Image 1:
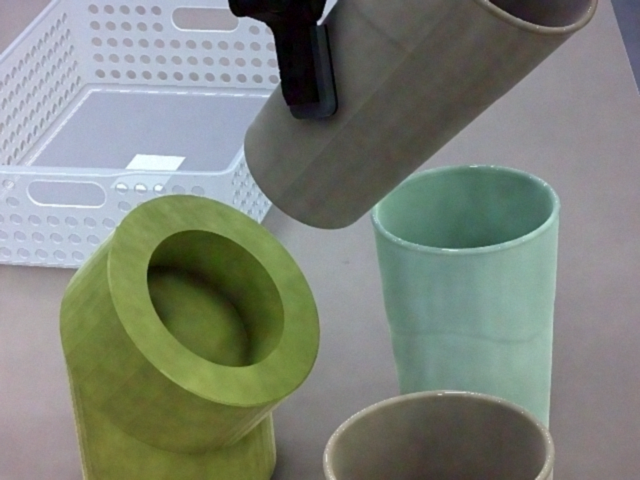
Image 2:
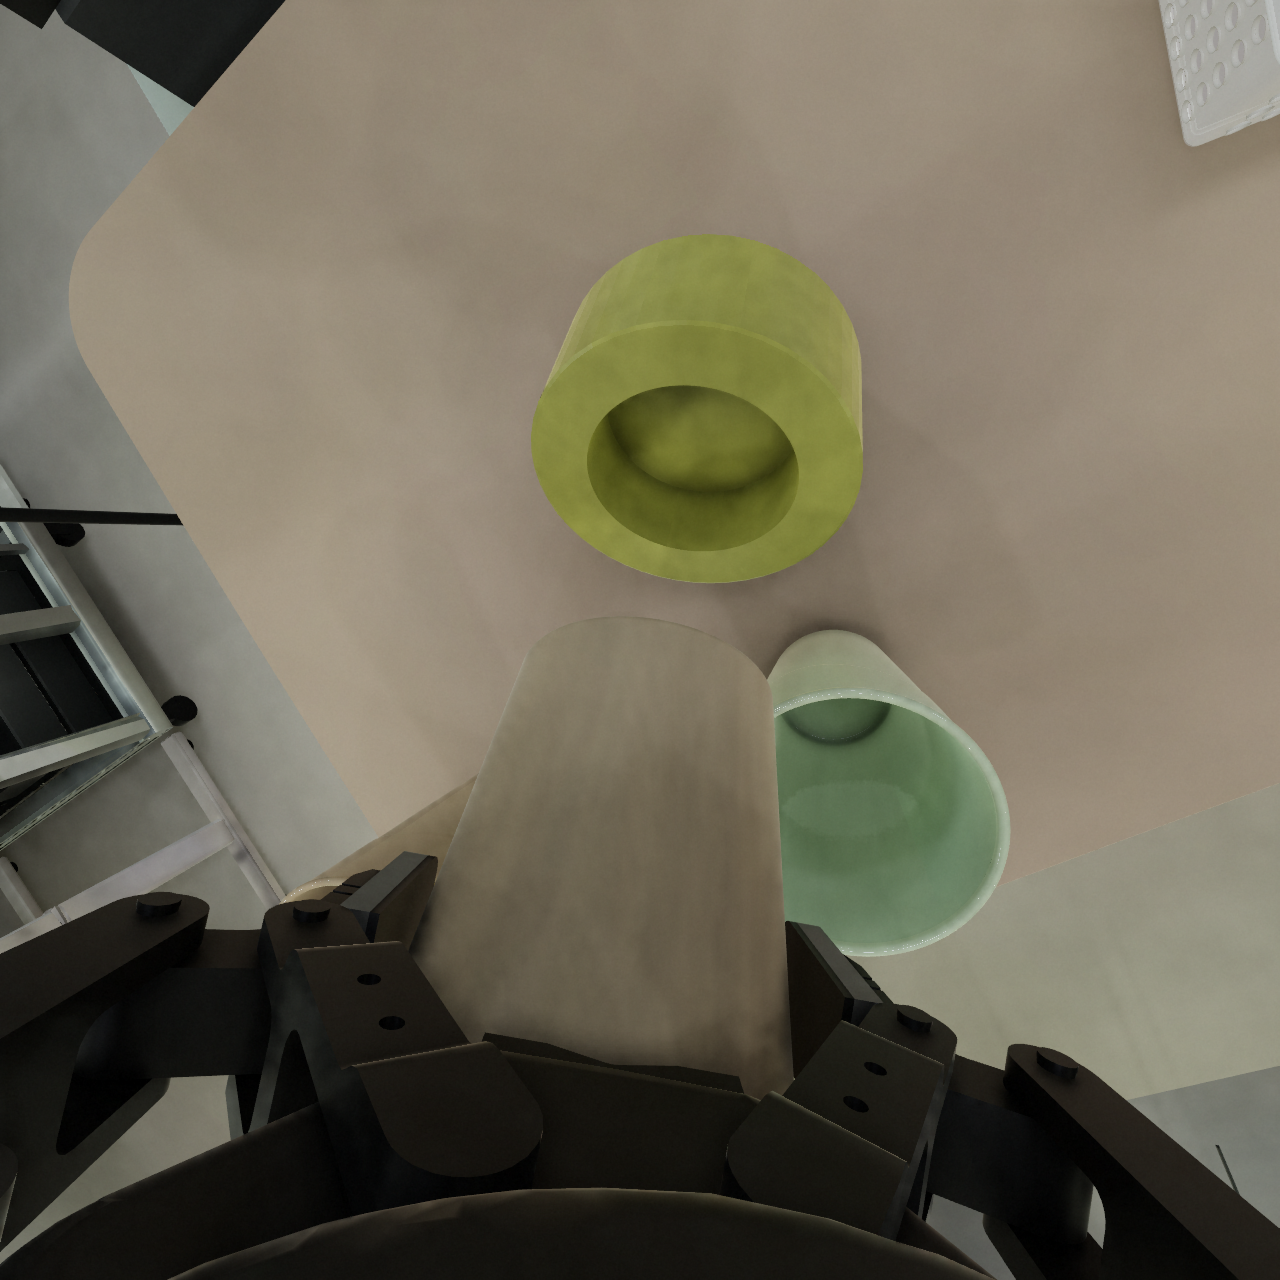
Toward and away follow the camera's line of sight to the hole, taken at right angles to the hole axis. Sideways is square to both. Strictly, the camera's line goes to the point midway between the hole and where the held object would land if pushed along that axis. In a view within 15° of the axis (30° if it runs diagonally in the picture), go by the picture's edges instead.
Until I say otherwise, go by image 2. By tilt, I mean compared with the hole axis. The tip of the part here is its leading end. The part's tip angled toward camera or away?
away

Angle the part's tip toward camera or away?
toward

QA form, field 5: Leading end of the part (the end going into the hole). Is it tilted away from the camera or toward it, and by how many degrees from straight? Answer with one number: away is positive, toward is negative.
2°

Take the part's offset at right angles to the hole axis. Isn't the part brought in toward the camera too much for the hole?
Yes

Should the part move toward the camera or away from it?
away

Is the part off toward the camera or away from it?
toward

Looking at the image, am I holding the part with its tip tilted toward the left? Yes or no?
Yes

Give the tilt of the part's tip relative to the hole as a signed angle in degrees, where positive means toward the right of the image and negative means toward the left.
-2°

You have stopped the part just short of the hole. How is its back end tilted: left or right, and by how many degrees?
Right, 2°
